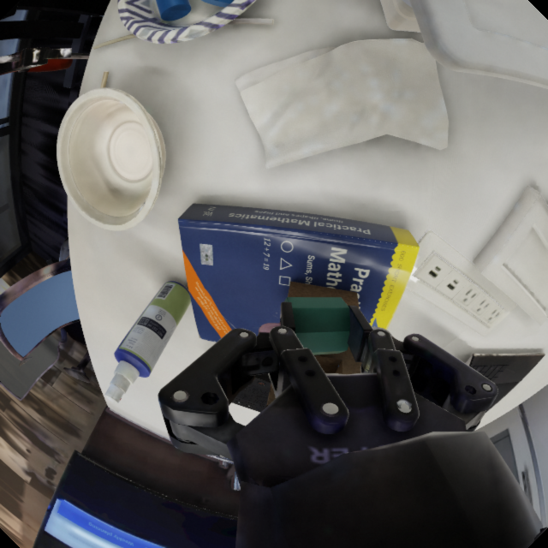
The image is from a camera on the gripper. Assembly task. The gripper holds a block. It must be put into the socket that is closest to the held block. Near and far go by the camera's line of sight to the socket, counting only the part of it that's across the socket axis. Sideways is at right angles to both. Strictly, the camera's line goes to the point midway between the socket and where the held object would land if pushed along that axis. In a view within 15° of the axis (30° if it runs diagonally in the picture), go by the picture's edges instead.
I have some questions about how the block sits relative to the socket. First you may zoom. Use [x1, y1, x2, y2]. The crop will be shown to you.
[200, 230, 390, 420]
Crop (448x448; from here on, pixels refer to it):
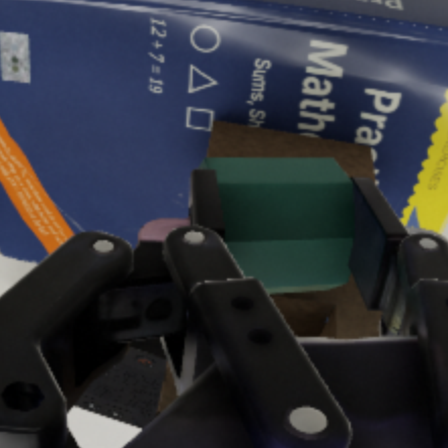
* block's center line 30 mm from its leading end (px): x=274, y=194
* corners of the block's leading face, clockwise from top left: x=190, y=262, x=310, y=258, x=329, y=293, x=200, y=299

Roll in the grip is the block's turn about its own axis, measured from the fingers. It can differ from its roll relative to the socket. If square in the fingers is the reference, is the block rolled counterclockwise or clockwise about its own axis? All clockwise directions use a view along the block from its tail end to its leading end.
counterclockwise
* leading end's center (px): x=259, y=278

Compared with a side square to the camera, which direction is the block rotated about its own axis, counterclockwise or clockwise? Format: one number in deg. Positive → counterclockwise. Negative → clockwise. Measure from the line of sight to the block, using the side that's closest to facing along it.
20.6
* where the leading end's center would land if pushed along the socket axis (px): x=252, y=299
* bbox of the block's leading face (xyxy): [190, 258, 329, 299]
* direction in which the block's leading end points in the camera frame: [-0.08, 0.93, 0.35]

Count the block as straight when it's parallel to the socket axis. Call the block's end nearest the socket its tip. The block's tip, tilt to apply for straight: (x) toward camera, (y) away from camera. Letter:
y
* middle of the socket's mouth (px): x=269, y=347

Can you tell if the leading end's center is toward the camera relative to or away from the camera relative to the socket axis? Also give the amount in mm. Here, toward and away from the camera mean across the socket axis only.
away, 15.2 mm

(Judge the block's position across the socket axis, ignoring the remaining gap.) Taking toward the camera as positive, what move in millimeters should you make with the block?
15.2 mm

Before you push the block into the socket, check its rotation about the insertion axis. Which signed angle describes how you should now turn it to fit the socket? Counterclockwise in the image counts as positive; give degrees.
-15.2°

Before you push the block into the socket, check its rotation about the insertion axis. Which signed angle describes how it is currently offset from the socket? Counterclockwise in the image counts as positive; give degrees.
+15.2°
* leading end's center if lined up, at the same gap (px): x=278, y=327
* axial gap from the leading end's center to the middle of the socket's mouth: 11.6 mm
